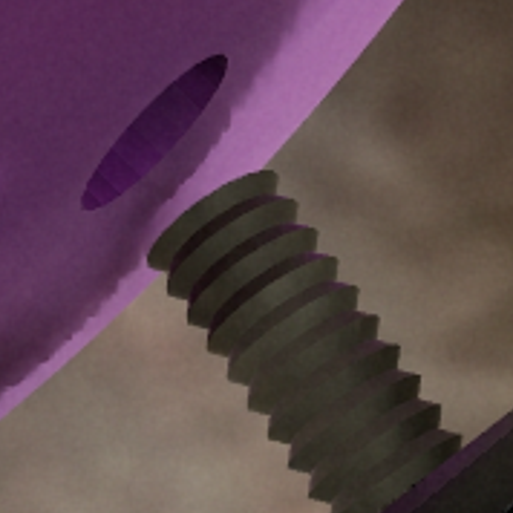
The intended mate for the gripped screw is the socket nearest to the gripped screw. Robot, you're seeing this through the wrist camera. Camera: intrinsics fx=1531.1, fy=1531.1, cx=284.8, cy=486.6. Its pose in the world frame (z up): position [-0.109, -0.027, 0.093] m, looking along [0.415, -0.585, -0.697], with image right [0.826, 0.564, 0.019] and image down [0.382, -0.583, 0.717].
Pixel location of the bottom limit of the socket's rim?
(83, 210)
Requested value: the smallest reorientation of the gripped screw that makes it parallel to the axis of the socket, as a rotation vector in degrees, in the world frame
[-2, 13, 4]
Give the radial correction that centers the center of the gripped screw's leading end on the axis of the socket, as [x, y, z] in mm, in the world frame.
[-2.9, 3.9, 4.7]
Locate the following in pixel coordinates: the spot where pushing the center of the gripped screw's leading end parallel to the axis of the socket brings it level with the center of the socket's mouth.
(172, 175)
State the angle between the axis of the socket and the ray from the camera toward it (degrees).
77
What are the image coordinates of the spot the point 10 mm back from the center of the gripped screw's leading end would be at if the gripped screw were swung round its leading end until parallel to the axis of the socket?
(396, 394)
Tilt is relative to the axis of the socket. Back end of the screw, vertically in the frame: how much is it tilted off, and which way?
10°, down
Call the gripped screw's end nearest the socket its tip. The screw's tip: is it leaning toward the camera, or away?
away
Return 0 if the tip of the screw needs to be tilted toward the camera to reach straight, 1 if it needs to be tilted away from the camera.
0
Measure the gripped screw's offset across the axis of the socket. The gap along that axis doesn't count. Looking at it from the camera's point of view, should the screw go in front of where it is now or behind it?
front
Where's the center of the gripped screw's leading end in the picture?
(201, 203)
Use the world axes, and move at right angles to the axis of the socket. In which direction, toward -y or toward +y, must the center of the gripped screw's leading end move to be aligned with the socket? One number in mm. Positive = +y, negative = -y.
3.9
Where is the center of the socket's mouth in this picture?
(155, 134)
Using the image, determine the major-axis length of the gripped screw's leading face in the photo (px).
159
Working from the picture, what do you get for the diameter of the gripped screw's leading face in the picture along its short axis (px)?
50
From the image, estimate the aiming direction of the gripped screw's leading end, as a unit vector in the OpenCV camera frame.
[-0.56, -0.82, 0.13]
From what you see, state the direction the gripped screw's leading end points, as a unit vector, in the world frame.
[-0.72, 0.08, -0.69]
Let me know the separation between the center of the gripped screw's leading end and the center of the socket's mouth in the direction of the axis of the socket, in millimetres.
1.5
